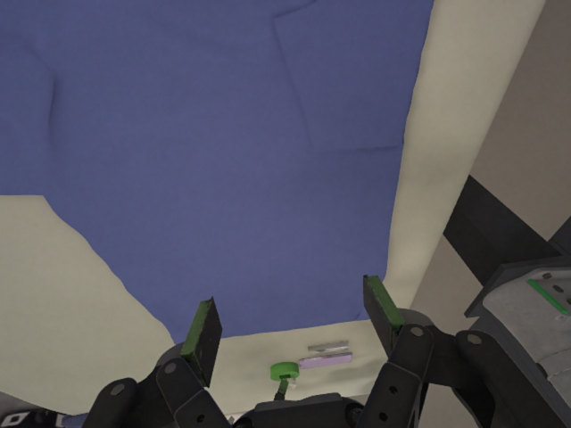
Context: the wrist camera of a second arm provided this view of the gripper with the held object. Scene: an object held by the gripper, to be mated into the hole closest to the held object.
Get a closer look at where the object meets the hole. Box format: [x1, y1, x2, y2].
[250, 328, 350, 428]
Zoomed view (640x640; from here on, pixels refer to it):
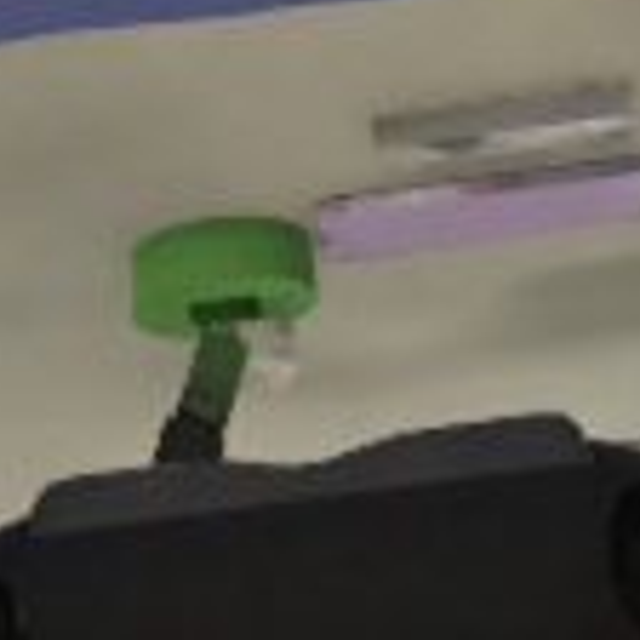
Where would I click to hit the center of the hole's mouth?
[225, 310]
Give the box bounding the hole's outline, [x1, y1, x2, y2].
[187, 294, 262, 326]
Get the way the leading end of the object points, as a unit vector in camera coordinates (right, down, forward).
[-0.11, -0.66, 0.74]
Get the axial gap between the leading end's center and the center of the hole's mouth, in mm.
8.0
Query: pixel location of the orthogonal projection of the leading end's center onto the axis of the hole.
[226, 329]
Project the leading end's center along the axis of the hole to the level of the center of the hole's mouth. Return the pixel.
[253, 311]
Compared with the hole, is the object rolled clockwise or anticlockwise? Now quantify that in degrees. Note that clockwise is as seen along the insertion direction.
Hard to tell from this view: somewhere between 36° clockwise and 5° anticlockwise. I'd look again from closer, or from another side.
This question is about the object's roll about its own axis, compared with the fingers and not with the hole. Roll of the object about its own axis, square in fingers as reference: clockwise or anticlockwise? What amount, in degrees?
Unclear from this view: probably between 35° clockwise and 6° anticlockwise. A closer look or another angle would help.
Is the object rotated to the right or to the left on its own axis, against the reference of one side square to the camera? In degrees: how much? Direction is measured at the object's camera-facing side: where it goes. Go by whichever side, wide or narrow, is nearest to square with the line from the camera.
Hard to tell from this view: probably between 1° right and 42° right. A closer look or another angle would help.
